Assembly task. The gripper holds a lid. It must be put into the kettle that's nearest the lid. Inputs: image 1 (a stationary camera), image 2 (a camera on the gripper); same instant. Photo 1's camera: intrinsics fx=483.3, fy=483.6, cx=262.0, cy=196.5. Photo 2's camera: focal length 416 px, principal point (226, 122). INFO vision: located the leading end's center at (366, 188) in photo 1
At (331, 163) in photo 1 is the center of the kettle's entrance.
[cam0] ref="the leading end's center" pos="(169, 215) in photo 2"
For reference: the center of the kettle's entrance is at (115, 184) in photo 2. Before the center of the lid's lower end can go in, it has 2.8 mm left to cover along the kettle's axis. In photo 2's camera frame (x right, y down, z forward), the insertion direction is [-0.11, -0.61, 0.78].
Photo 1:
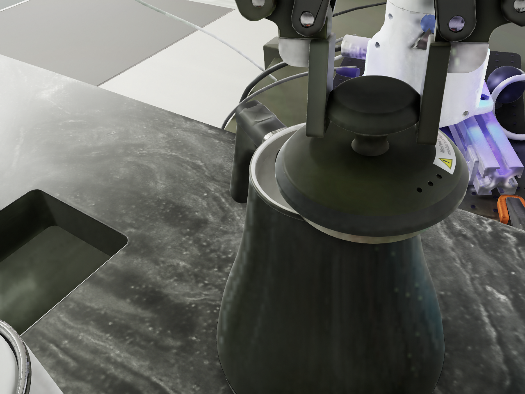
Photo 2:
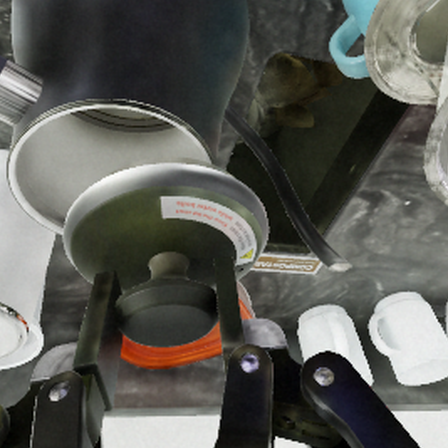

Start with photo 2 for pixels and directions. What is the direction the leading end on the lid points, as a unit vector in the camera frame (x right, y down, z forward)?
[-0.10, -0.62, 0.78]
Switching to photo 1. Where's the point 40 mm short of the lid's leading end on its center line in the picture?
(373, 110)
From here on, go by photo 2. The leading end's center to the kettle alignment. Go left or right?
left
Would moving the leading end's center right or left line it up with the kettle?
left
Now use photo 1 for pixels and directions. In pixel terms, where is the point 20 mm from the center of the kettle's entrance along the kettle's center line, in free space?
(332, 128)
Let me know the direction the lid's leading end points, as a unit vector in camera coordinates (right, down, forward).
[0.08, 0.75, 0.66]
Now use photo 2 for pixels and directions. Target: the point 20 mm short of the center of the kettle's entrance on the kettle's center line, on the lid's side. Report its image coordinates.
(110, 224)
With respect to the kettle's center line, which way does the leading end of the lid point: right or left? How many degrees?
0 degrees
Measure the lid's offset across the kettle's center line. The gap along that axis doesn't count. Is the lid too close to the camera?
No.
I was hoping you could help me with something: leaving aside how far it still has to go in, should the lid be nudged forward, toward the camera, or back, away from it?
forward
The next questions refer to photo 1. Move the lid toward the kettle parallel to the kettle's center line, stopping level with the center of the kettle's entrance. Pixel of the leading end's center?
(366, 192)
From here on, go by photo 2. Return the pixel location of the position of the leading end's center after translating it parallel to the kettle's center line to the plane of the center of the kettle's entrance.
(169, 210)
